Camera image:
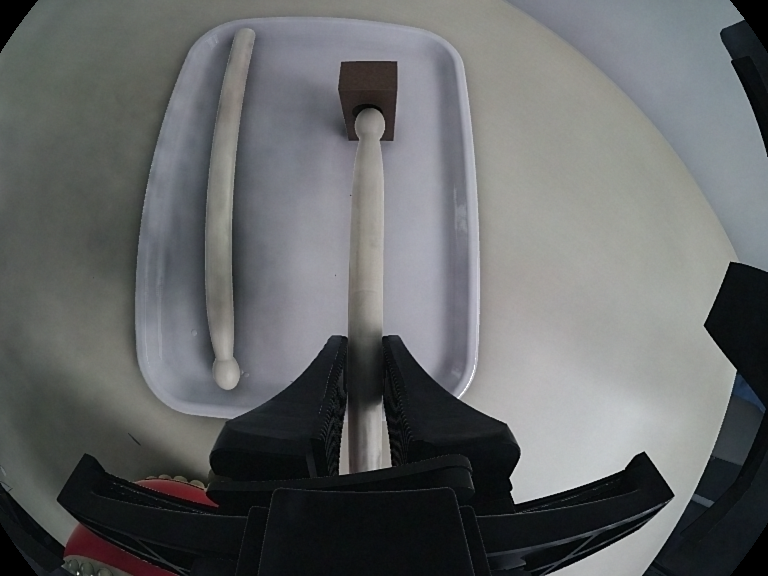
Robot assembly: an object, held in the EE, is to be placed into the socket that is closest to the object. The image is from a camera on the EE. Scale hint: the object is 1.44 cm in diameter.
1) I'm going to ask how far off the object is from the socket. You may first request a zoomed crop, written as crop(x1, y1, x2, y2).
crop(300, 60, 450, 210)
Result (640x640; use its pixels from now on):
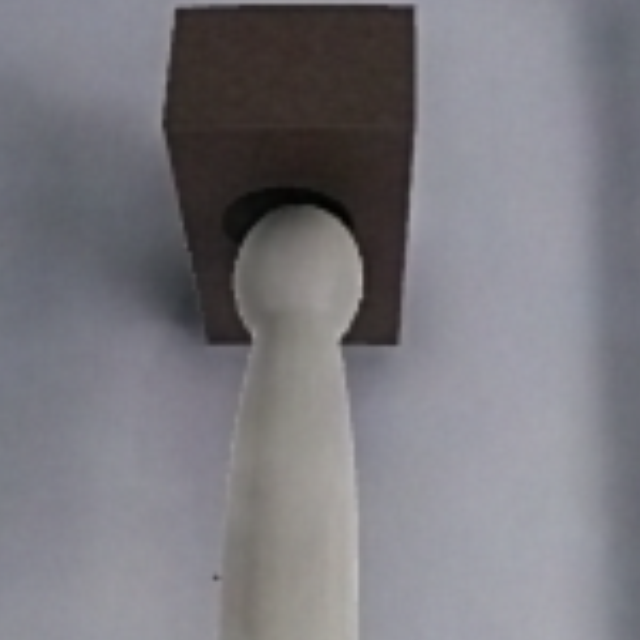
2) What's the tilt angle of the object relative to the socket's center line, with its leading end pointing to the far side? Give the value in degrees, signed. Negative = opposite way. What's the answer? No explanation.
4
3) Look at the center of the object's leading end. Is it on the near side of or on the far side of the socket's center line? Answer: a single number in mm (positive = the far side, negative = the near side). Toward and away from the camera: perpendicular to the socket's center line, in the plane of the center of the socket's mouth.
-3
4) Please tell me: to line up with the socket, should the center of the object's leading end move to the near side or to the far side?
far side
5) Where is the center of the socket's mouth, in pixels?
(287, 223)
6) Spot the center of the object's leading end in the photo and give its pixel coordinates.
(300, 214)
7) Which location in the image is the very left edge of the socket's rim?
(221, 222)
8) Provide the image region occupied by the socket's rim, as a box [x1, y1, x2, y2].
[222, 186, 352, 257]
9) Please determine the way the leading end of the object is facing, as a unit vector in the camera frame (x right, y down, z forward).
[0.01, -1.00, 0.10]
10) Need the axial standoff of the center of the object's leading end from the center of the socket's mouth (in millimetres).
1
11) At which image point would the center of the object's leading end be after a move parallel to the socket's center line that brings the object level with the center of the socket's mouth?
(300, 208)
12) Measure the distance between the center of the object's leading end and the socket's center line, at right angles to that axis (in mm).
4
